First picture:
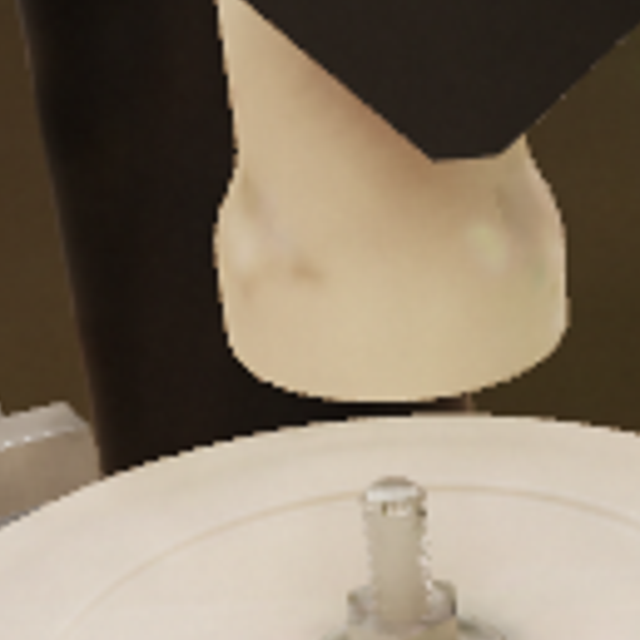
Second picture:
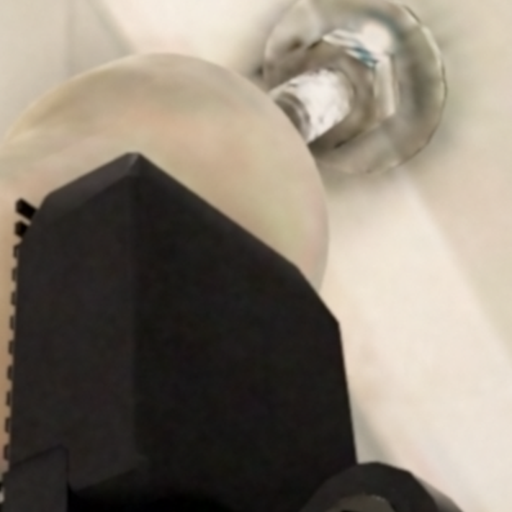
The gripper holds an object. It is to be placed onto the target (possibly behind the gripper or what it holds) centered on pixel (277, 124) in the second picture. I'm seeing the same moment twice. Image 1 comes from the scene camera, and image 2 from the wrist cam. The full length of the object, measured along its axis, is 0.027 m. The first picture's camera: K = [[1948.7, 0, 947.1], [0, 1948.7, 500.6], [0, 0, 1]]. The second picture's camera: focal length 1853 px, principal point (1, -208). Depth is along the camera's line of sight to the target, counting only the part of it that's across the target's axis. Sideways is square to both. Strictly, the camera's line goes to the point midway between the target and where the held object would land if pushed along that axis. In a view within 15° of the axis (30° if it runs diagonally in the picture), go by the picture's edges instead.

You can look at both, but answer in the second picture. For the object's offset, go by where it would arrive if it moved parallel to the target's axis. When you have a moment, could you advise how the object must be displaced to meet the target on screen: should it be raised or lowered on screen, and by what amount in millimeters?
Raised, 2 mm
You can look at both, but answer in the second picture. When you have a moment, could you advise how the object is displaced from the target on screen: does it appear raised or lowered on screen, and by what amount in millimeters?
Lowered, 2 mm
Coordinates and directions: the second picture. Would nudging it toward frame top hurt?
No
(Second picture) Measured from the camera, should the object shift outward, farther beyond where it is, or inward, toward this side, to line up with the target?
Inward
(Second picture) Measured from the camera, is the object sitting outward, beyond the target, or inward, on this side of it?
Outward
